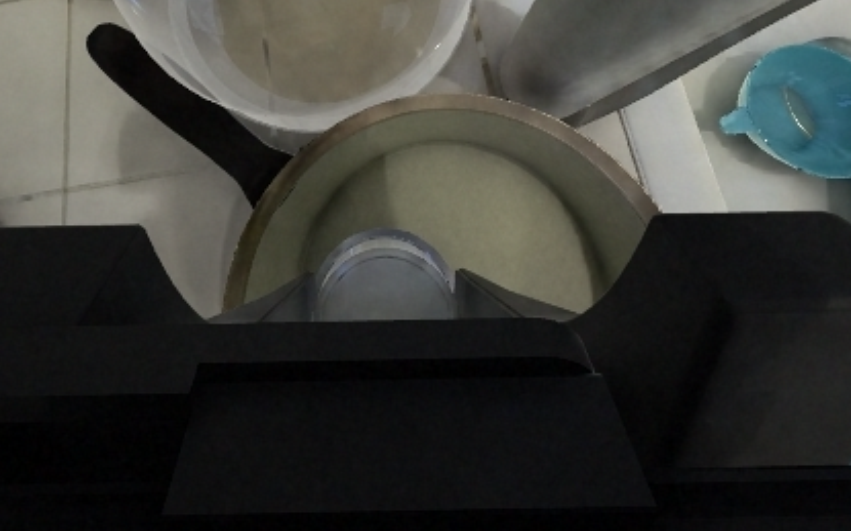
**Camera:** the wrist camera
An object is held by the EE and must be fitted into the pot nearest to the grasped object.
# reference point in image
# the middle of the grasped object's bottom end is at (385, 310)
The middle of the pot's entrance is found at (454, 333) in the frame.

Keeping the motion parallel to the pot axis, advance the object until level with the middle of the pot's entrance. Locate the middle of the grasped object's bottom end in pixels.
(386, 307)
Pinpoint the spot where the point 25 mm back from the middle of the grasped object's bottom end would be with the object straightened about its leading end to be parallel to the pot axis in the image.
(378, 330)
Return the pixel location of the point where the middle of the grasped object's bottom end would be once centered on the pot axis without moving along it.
(455, 337)
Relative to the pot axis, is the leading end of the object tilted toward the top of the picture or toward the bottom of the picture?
down
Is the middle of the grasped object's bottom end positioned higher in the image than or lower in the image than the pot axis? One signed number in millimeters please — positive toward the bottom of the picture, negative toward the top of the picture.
-7.4
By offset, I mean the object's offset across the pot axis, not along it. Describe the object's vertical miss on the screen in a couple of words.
Too far up
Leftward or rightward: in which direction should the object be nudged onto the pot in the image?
Rightward
